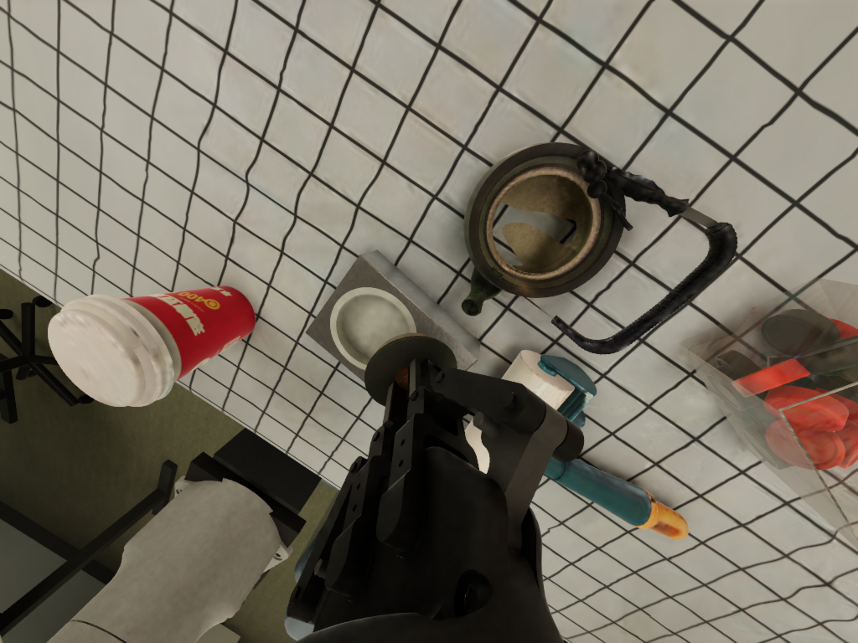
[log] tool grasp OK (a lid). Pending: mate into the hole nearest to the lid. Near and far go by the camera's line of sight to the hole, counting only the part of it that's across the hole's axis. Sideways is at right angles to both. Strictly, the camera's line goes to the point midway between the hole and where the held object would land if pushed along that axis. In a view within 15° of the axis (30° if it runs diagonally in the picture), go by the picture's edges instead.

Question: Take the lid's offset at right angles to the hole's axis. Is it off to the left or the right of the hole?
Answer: right
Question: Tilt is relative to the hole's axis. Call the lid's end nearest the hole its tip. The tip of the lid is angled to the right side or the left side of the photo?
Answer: It is angled to the left side.
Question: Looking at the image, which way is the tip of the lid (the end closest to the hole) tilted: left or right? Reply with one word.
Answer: left
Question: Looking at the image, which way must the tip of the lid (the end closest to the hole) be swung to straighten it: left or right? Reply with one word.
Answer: right
